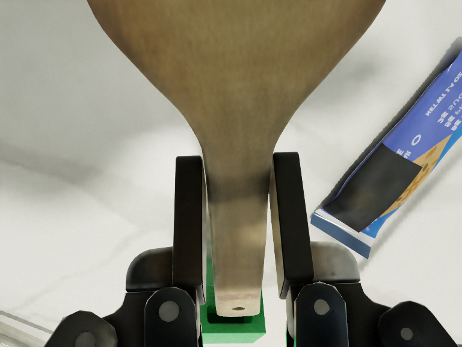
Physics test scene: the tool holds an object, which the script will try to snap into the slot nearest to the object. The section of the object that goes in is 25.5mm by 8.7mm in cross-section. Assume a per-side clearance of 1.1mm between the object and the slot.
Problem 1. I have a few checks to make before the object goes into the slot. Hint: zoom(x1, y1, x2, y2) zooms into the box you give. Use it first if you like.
zoom(180, 177, 350, 347)
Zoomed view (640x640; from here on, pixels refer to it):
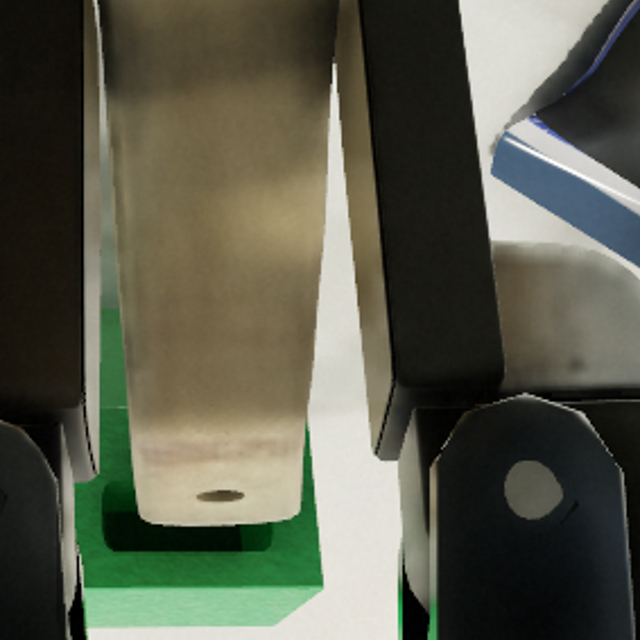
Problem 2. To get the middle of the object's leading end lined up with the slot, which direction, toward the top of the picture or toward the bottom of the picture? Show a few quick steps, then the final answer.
Leading end at [221, 499], slot at [187, 516]
Gap along the axis ≈ 1.1 mm
Pushed straight in, it lands at [219, 501]
Its miss has a component of 16.8 px toward the top of the picture
Scale that way ≈ 6.38 px/mm
Offset = 16.8 / 6.38 = 2.6 mm
Answer: down
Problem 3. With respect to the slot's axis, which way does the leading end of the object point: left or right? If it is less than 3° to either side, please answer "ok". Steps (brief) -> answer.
Leading end at [221, 499]
50 mm back along its center line: [221, 404]
If it were straight, that would be at [317, 398]
The difference has a component of 93.3 px left
At about 7.16 px/mm, that's 93.3 / 7.16 = 13.0 mm
Its tail end leans asin(13.0 / 50) = 15° that way, so its leading end points right
Answer: right
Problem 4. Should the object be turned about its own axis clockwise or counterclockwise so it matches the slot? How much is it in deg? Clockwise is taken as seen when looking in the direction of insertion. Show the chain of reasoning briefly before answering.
Across its leading end, its midline runs from [164, 501] to [278, 497]
Matched to the slot, that would run from [164, 503] to [278, 496]
So it's rolled about 2° clockwise
Answer: counterclockwise, 2°
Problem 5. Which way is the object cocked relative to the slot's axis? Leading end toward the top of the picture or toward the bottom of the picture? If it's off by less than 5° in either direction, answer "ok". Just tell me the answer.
ok
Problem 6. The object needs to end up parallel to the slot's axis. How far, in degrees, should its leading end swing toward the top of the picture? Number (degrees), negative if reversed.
-1
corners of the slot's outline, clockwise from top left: [100, 480], [269, 482], [274, 551], [103, 551]
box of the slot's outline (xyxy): [100, 480, 274, 551]
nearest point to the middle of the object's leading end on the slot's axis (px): [189, 514]
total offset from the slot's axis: 5.8 mm
